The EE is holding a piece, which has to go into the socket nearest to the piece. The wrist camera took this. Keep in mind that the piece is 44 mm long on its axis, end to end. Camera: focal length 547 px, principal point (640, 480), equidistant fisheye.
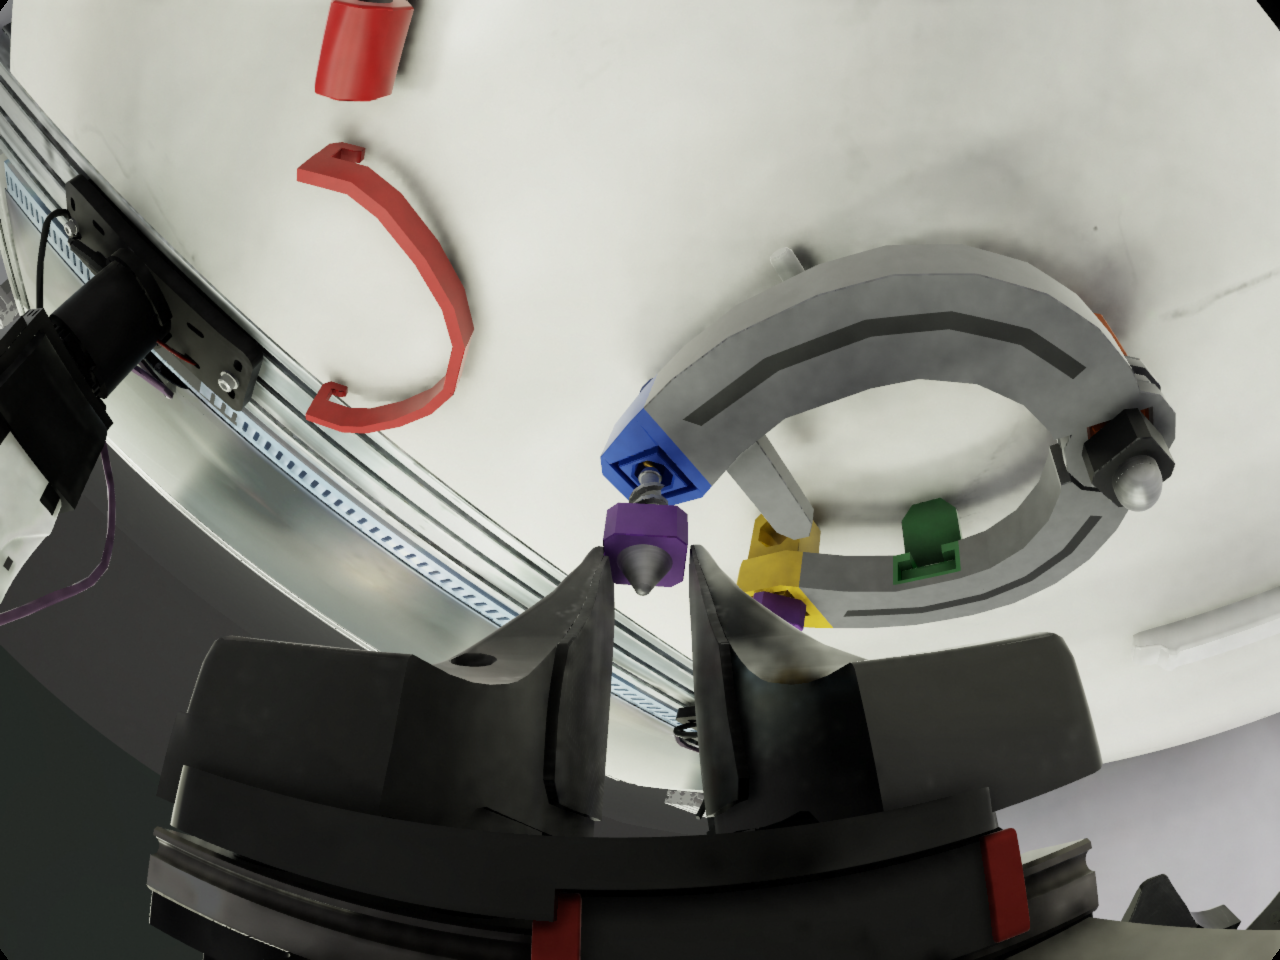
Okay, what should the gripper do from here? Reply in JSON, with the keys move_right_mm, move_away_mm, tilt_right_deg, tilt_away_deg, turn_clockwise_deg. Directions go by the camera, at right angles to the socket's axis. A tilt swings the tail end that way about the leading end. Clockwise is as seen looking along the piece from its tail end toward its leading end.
{"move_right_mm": 1.1, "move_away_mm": 3.8, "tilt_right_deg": -11, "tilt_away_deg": 9, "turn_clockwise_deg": 0}
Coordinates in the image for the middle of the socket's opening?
(652, 476)
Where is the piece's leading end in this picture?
(650, 472)
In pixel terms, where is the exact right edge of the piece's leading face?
(660, 474)
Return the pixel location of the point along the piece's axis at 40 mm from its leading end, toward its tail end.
(643, 580)
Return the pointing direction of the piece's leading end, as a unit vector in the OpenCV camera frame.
[0.06, -0.68, 0.73]
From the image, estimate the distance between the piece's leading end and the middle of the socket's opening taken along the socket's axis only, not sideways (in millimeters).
2 mm
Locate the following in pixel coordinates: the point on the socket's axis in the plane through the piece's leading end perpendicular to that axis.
(651, 481)
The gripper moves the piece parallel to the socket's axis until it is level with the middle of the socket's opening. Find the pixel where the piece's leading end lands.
(652, 467)
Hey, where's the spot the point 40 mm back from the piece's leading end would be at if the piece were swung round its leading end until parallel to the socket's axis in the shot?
(610, 585)
